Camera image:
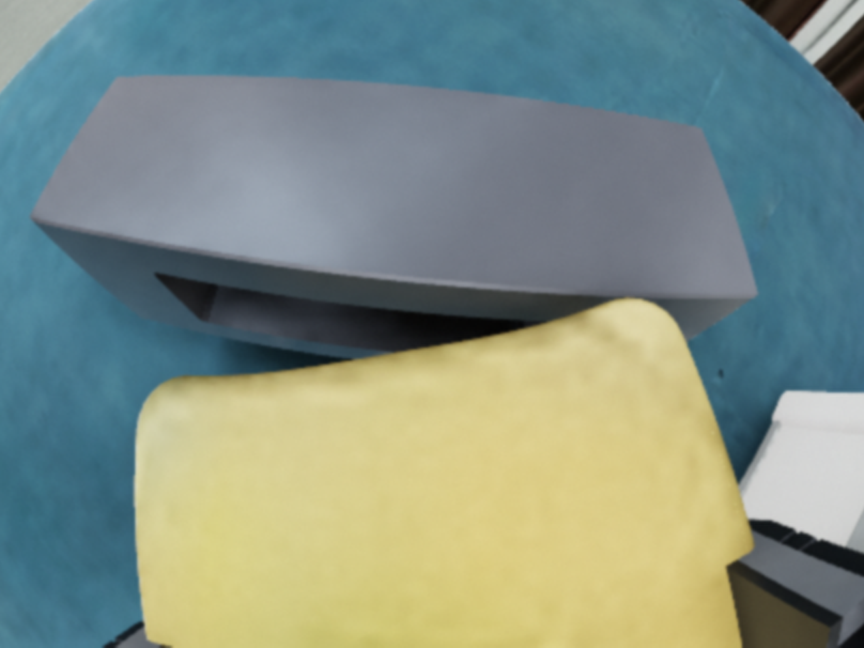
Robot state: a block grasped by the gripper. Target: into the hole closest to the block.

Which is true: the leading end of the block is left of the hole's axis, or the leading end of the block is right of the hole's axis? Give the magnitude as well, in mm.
right, 9 mm
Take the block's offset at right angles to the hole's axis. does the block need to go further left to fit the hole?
yes
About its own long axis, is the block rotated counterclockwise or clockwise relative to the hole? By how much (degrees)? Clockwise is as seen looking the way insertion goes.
counterclockwise, 9 degrees
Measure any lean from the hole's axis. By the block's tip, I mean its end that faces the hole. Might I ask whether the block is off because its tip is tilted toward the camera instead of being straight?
No
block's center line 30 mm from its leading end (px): (437, 582)
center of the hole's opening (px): (348, 328)
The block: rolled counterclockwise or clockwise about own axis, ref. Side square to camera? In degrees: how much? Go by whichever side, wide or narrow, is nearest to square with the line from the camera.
counterclockwise, 6 degrees
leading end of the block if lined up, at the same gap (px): (338, 387)
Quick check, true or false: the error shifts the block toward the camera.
True
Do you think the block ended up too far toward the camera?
Yes
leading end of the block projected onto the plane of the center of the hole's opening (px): (408, 302)
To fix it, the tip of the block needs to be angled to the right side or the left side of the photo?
It needs to be angled to the right side.
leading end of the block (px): (400, 375)
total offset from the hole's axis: 20 mm
